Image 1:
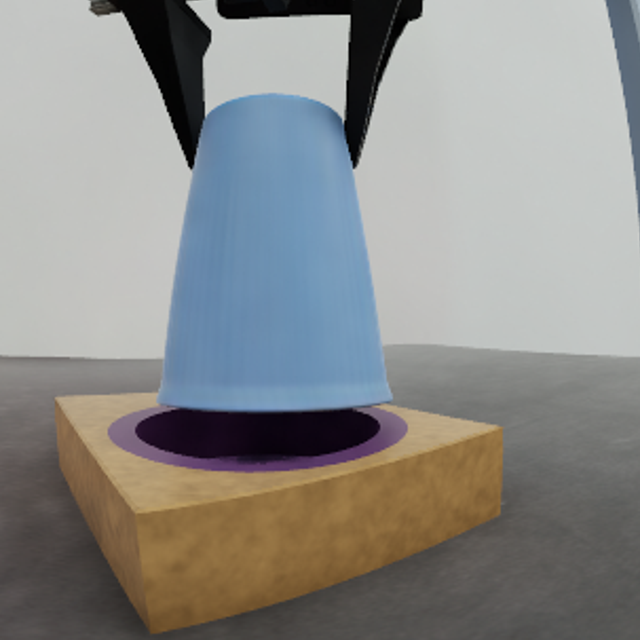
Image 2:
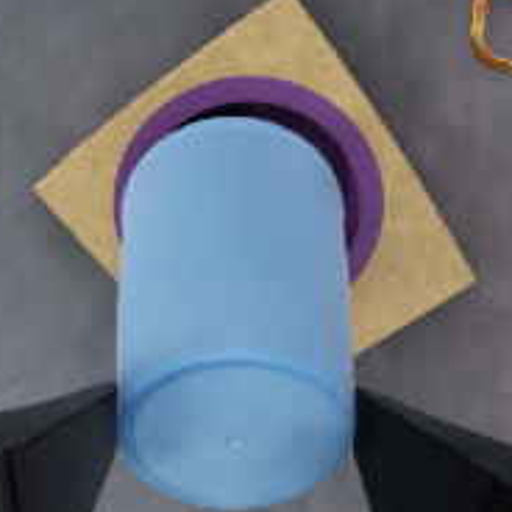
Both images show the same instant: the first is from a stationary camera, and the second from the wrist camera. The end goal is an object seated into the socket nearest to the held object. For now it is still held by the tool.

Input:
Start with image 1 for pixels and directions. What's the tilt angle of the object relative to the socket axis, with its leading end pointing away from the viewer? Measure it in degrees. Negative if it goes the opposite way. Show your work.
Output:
If it were straight, the object would be seen about 78° from end-on
It's seen about 86° from end-on
Its rear end leans 86 - 78 = 8° away from the viewer, so its leading end points toward the viewer
Answer: -8
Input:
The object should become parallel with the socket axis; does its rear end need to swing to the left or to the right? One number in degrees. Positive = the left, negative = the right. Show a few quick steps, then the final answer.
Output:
Leading end at [274, 404]
50 mm back along its center line: [273, 267]
If it were straight, that would be at [272, 265]
The difference has a component of 1.4 px to the right
At about 2.76 px/mm, that's 1.4 / 2.76 = 0.5 mm
Its rear end leans asin(0.5 / 50) = 1° that way, so its leading end points to the left
Answer: 1
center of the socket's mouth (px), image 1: [257, 425]
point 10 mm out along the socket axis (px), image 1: [256, 398]
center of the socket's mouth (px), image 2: [249, 212]
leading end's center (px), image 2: [232, 221]
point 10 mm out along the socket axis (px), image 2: [249, 222]
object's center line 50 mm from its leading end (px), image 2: [233, 300]
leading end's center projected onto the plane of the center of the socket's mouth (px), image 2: [232, 214]
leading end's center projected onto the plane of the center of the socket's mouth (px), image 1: [275, 425]
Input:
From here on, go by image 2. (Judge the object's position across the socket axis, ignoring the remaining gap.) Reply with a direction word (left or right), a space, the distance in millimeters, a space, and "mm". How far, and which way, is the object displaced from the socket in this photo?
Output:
left 6.3 mm
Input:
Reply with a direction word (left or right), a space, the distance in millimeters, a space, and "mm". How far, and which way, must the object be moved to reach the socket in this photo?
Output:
right 6.3 mm
